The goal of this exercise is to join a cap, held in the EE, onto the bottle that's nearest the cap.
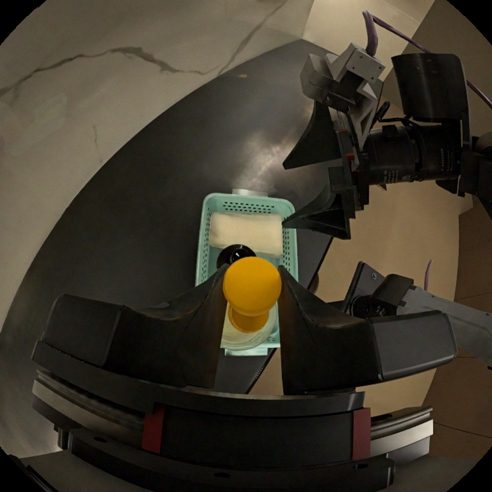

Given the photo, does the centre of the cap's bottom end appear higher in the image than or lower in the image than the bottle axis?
higher
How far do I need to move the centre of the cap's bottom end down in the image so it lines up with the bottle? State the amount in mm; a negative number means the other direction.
14
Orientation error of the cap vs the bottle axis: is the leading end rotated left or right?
right
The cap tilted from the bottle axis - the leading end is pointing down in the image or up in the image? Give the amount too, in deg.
down, 8°
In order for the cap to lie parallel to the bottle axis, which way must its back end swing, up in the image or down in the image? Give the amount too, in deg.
down, 8°
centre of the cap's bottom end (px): (252, 289)
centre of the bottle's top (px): (250, 312)
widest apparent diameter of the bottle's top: 38 px
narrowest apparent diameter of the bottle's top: 37 px
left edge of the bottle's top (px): (231, 312)
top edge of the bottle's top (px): (250, 293)
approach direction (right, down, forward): [-0.13, 0.30, 0.95]
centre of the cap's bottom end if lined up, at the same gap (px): (256, 312)
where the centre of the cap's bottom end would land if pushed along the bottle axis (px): (247, 293)
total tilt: 13°
